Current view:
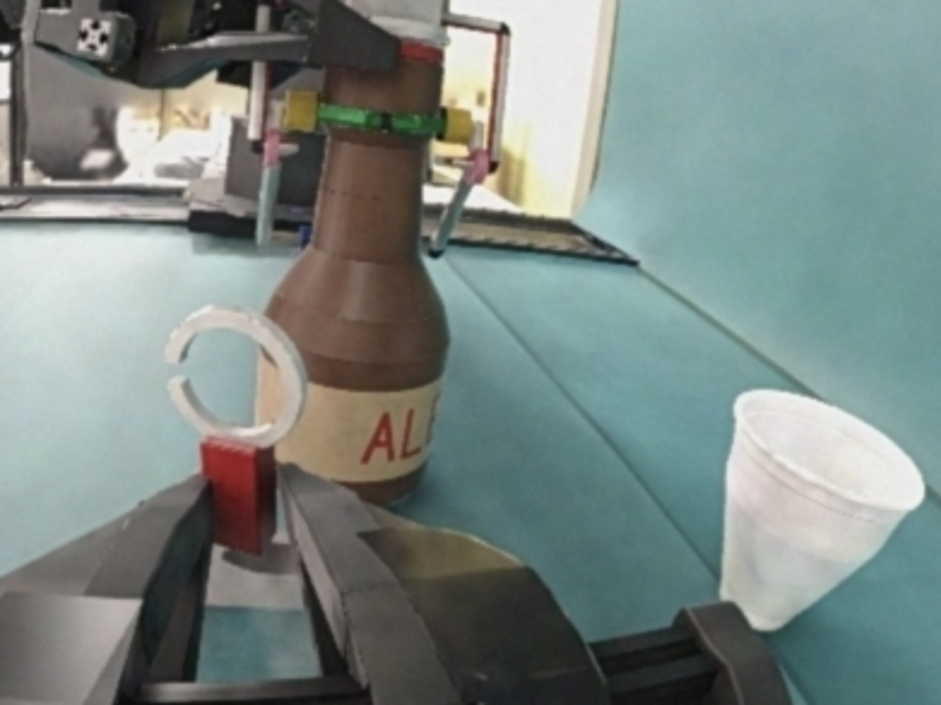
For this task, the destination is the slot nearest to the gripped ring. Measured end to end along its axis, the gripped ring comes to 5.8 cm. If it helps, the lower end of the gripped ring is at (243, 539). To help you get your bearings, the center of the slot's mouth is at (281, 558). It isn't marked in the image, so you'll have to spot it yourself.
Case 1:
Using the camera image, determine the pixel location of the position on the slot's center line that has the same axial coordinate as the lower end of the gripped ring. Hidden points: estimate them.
(283, 533)
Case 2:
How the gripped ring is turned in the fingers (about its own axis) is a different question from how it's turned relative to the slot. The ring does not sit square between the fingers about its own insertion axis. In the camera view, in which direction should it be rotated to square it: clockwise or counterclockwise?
Counterclockwise
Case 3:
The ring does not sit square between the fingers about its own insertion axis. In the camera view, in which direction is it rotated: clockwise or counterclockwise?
Clockwise
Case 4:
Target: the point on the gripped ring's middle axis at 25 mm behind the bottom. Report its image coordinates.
(237, 449)
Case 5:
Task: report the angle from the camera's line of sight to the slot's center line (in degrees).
50
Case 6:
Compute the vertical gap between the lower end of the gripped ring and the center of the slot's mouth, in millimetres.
8
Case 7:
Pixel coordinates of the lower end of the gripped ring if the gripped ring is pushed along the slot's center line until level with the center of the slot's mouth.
(241, 563)
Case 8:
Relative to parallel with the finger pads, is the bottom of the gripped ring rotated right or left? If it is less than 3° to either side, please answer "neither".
neither
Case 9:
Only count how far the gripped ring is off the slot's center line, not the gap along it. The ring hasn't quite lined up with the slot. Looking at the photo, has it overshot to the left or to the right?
It has overshot to the left.
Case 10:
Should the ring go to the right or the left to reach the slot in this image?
The right
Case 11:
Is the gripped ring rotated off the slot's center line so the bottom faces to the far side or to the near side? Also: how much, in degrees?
0°
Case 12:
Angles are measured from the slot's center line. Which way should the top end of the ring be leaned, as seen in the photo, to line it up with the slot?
Right
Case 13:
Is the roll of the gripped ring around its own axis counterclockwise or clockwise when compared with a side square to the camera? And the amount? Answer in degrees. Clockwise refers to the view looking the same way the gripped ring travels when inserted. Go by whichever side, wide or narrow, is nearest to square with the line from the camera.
28° clockwise
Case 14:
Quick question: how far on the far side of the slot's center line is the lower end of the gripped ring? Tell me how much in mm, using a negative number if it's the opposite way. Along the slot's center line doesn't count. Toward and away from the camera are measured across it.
-3
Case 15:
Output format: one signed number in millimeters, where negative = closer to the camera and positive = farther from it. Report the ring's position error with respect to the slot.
-3
